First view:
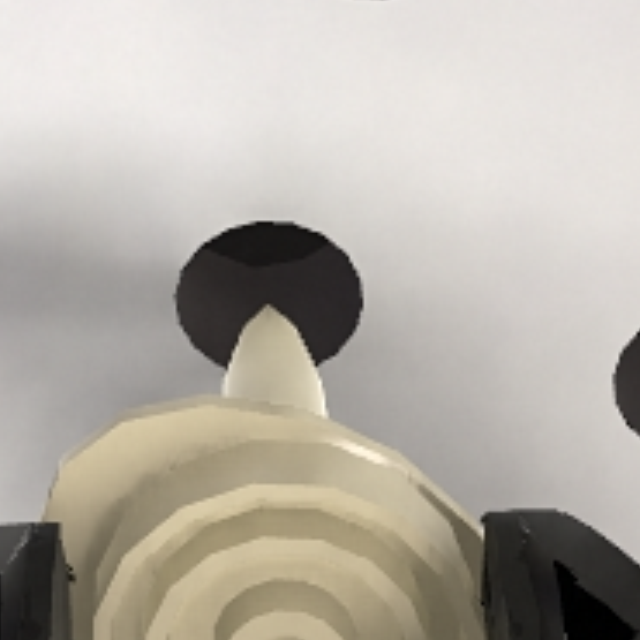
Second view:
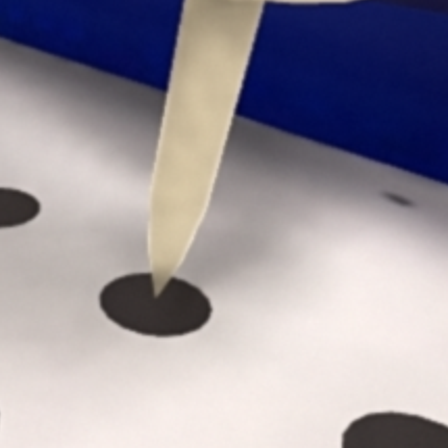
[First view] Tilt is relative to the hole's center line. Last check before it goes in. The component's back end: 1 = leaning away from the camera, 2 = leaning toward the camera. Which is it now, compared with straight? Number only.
2
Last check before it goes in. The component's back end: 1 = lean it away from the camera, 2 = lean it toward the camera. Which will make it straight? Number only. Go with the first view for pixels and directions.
1
